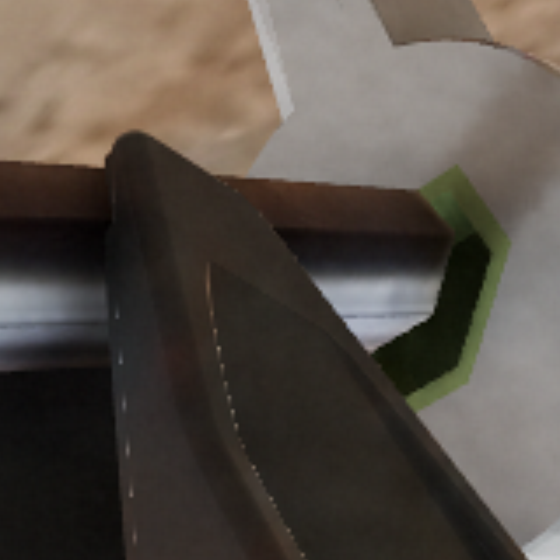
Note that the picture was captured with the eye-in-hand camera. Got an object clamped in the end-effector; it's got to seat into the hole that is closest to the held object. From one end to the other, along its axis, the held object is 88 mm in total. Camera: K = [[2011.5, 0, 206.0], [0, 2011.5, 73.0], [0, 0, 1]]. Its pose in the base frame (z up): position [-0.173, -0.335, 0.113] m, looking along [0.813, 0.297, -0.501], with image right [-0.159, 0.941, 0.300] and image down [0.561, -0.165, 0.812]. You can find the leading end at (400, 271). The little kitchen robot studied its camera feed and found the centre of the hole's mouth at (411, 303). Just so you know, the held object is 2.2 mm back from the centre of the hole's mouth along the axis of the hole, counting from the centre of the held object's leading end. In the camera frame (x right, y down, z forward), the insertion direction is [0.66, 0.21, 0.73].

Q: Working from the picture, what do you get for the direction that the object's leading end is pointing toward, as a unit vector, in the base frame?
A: [0.60, 0.78, -0.17]

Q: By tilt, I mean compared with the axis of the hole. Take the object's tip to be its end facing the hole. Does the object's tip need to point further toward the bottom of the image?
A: Yes

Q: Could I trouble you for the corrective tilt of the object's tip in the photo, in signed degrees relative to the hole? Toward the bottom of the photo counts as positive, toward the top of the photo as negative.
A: +7°

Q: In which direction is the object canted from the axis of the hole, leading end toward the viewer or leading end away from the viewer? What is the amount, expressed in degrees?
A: Away, 6°

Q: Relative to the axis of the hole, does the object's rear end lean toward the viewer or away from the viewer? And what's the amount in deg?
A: Toward, 6°

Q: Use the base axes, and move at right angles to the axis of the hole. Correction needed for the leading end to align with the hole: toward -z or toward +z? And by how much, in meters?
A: +z, 0.002 m

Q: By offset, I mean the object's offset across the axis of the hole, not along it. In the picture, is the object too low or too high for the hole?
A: It's too high in the picture.

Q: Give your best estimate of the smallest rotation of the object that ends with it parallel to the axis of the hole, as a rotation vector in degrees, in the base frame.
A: [8, -6, 0]
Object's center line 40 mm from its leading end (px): (106, 275)
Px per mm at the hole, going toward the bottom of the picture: 11.6
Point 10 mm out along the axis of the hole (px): (341, 288)
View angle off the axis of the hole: 36°
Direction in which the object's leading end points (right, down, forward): [0.59, 0.07, 0.80]
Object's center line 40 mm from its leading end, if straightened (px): (72, 196)
